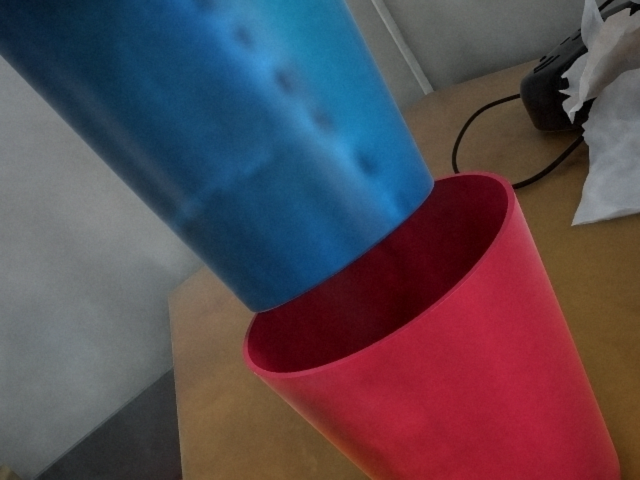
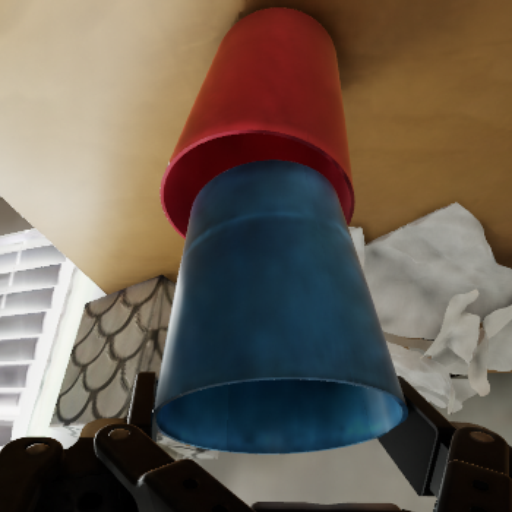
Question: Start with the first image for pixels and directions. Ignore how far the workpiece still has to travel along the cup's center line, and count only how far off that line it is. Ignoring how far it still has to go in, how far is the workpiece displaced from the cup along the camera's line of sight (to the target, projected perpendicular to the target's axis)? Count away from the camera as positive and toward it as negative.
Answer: +5 mm
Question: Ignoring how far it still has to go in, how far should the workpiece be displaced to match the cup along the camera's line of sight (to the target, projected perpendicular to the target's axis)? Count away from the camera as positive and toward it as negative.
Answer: -5 mm
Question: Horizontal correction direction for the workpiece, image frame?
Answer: right
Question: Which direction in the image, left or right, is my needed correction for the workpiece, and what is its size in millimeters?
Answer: Right, 3 mm
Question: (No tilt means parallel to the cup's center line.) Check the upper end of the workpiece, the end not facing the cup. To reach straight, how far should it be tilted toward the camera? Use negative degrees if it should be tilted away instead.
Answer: 9°
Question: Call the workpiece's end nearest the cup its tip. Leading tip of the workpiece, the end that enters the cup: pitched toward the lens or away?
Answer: Toward the lens
